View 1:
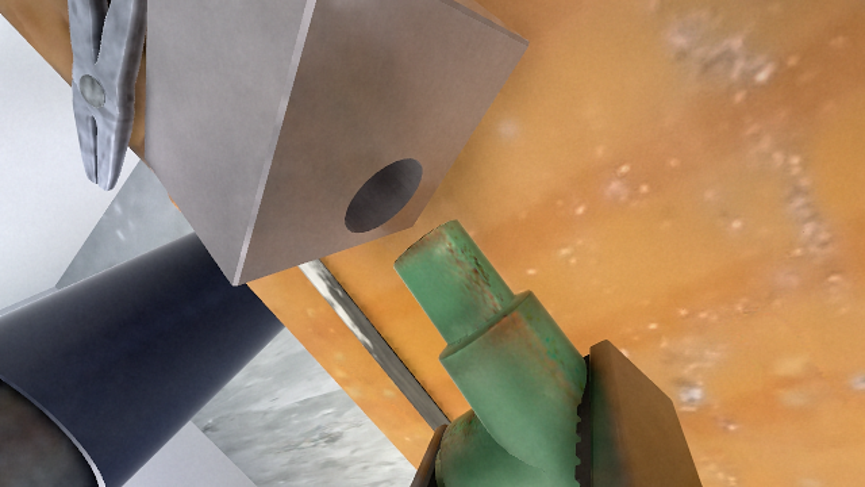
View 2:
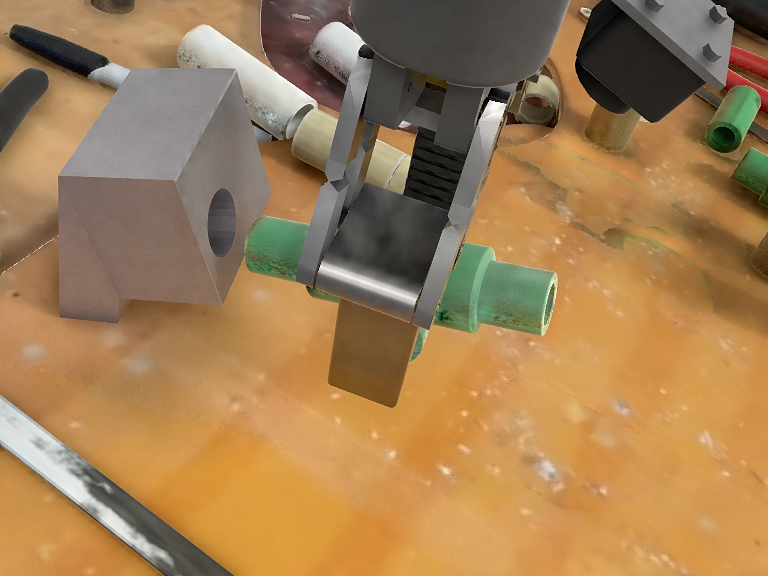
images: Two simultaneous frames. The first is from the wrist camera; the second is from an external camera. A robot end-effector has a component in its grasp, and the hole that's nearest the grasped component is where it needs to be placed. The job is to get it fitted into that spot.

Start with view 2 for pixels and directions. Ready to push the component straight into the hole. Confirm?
No. Swing the component's rear end 7° toward the top of the picture and 6° further from the camera, pivoting on its leading end. Shift the component 7 mm toward the top of the picture. Then push it straight in.
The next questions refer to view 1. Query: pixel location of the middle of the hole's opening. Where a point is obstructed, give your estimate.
(385,197)
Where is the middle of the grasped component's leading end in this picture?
(425,242)
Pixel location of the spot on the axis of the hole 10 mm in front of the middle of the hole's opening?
(412,226)
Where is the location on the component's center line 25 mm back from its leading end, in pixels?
(486,326)
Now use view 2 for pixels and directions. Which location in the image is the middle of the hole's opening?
(222,223)
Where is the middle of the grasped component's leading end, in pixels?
(258,244)
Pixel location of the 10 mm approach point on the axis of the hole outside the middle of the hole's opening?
(249,224)
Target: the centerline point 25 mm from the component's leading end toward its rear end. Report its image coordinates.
(325,257)
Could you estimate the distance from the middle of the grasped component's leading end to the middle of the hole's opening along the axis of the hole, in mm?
13
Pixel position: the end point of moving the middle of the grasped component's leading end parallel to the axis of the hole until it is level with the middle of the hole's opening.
(222,242)
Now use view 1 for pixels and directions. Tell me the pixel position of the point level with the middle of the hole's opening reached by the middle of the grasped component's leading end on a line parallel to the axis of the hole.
(392,207)
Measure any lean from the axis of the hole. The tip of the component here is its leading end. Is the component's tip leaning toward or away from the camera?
It's leaning toward the camera.
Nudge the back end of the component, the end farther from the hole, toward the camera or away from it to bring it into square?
Toward the camera
